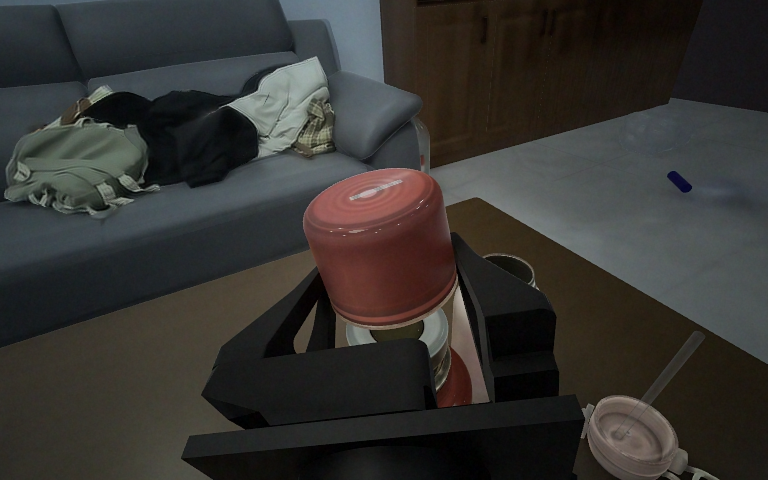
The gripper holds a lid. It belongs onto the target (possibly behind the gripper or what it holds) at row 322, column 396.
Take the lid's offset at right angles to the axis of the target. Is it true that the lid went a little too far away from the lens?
Yes

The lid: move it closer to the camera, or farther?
Closer

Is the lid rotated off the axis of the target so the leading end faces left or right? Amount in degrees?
Right, 9 degrees

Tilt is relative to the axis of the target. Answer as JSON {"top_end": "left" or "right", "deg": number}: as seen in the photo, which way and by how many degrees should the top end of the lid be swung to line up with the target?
{"top_end": "right", "deg": 9}

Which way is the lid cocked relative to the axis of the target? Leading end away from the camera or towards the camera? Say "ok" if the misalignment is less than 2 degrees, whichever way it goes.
ok

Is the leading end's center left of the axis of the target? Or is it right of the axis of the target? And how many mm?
Left, 0.7 mm

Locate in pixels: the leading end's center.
(392, 281)

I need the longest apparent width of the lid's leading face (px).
130 px

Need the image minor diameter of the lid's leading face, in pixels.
81 px

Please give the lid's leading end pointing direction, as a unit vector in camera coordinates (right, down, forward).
[0.22, 0.83, 0.52]

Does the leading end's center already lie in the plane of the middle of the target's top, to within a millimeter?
No

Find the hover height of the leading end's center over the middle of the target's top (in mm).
17.8 mm

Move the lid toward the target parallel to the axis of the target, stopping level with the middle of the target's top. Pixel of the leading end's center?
(394, 308)

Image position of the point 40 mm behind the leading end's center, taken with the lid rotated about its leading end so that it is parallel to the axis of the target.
(388, 210)

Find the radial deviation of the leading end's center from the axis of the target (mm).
9.9 mm
